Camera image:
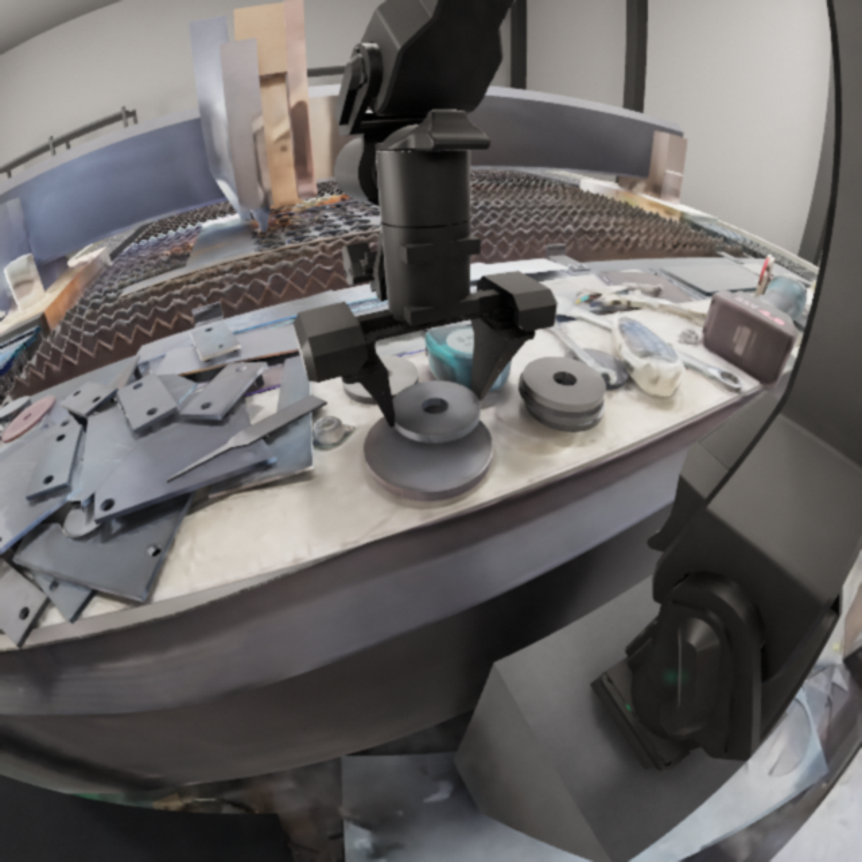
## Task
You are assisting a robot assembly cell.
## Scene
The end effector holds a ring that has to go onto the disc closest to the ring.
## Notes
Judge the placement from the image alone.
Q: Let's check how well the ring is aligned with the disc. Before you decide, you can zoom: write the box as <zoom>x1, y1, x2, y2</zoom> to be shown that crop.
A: <zoom>310, 300, 550, 540</zoom>
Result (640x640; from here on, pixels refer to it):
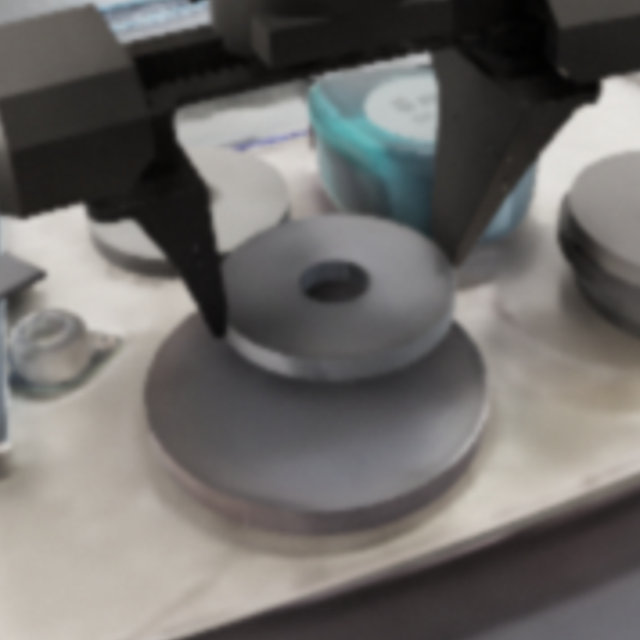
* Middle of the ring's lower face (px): (335, 300)
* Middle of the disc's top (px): (316, 379)
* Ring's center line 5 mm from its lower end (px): (334, 287)
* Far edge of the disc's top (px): (315, 273)
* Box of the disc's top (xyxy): [144, 274, 489, 511]
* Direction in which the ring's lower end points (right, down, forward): [0.03, 0.76, 0.65]
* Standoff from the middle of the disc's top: 2 mm
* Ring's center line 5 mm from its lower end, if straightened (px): (335, 288)
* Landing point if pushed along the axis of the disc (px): (335, 305)
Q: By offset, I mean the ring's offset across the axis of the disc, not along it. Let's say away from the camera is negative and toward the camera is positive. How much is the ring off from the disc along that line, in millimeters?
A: -34 mm
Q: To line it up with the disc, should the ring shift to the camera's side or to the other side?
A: the camera's side
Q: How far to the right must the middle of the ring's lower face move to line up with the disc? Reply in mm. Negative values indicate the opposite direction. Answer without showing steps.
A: -6
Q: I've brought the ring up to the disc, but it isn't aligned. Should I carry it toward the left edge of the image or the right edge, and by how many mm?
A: The left edge, 6 mm
